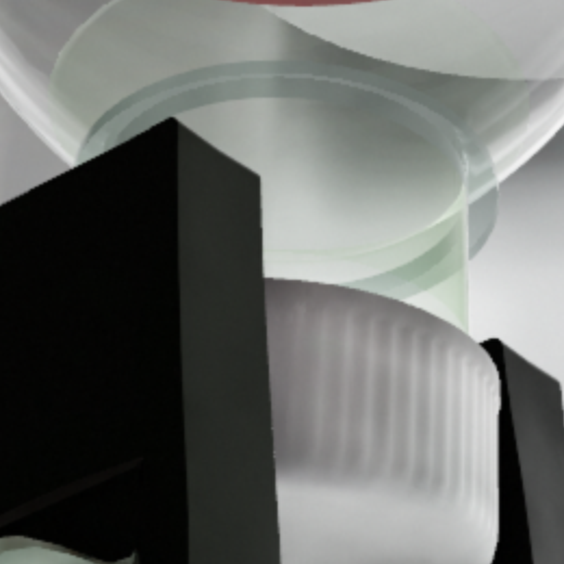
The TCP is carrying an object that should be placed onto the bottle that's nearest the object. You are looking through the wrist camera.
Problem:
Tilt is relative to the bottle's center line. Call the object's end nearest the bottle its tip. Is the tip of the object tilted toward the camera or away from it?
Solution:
toward

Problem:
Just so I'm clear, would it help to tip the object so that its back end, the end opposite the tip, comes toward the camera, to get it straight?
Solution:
Yes

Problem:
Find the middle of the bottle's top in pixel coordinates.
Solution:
x=282, y=210

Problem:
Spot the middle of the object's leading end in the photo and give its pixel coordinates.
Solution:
x=274, y=381

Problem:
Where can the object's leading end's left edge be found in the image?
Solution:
x=57, y=366

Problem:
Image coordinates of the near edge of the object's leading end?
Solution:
x=278, y=278

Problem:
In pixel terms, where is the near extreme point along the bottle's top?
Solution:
x=287, y=77

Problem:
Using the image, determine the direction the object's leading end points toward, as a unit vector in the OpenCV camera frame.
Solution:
[0.10, -0.85, 0.52]

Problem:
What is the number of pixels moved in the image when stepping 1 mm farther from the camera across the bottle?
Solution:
8.6

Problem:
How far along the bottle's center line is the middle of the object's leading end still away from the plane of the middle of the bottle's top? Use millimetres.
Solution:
12 mm

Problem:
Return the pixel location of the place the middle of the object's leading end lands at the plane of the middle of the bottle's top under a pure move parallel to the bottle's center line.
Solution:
x=281, y=213
